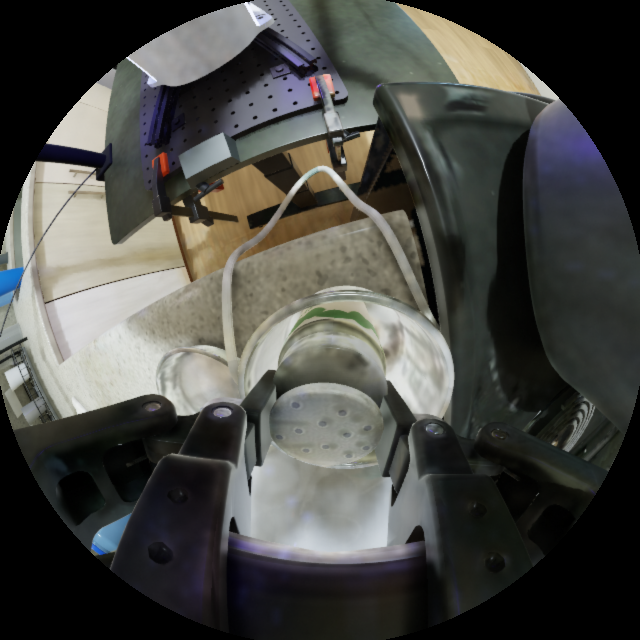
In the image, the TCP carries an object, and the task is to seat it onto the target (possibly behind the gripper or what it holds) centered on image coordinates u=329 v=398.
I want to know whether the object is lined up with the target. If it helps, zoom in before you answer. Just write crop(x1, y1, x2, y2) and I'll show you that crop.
crop(270, 300, 460, 490)
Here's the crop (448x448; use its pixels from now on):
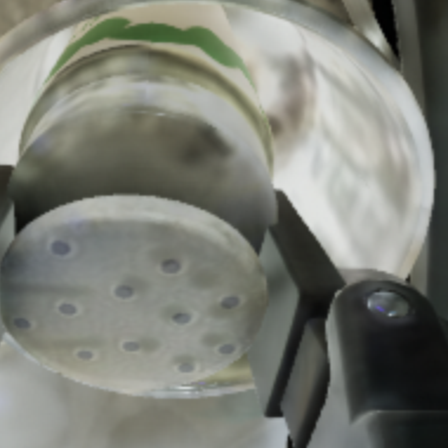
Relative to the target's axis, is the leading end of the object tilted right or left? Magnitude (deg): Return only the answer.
1° left
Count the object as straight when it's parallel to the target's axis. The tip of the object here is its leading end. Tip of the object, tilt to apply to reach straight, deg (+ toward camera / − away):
-3°
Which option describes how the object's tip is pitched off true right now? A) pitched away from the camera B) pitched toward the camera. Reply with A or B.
B
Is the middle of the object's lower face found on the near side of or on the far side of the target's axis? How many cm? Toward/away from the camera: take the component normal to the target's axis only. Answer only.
0.81 cm to the far side
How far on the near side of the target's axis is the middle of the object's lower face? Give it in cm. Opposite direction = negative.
-0.81
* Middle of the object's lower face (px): x=131, y=295
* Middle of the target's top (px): x=139, y=232
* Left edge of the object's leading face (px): x=1, y=280
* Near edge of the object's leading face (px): x=142, y=191
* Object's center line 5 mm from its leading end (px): x=129, y=320
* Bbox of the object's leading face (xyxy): [1, 191, 264, 368]
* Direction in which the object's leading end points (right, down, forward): [0.07, -0.35, 0.93]
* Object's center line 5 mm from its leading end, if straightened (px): x=129, y=319
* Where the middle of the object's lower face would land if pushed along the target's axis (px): x=134, y=272
